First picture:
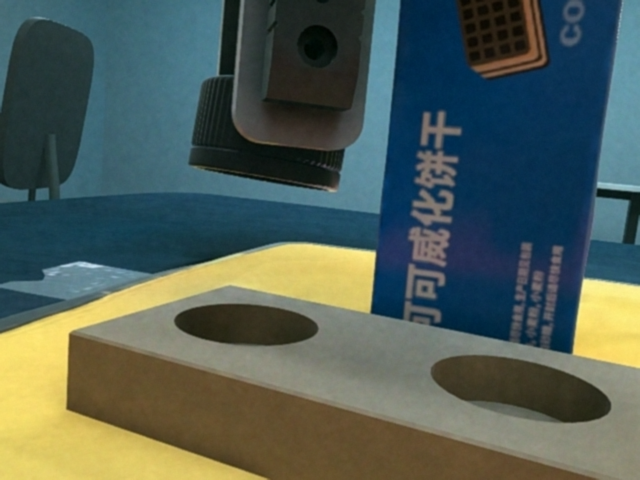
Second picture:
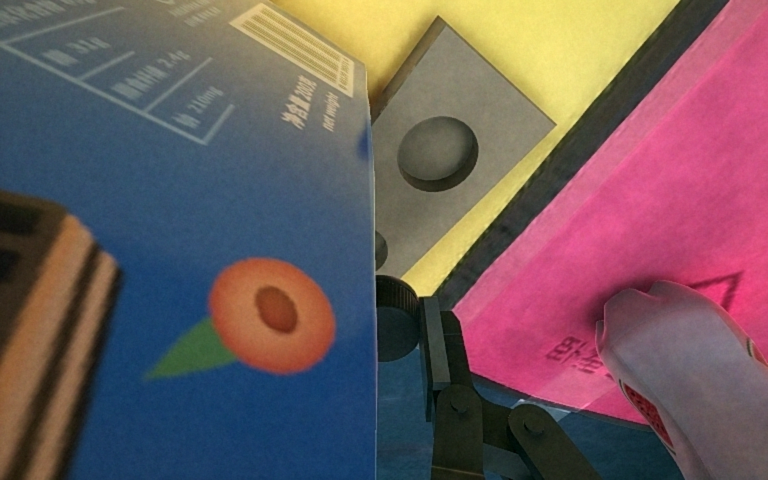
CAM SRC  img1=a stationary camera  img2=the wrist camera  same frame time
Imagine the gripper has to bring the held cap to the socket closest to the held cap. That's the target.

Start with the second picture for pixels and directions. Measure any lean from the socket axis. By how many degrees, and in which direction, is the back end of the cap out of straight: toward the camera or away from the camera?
6°, toward the camera
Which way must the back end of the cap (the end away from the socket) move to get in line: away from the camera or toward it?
Away from the camera
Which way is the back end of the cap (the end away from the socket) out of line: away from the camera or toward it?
Toward it
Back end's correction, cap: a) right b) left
a
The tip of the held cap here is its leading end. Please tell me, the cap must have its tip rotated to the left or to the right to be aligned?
To the left.
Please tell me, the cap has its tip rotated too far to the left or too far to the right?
Too far to the right.
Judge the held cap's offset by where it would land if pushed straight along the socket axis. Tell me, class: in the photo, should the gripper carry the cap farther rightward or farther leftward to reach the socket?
It should carry it farther leftward.
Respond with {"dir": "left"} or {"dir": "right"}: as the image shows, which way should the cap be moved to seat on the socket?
{"dir": "left"}
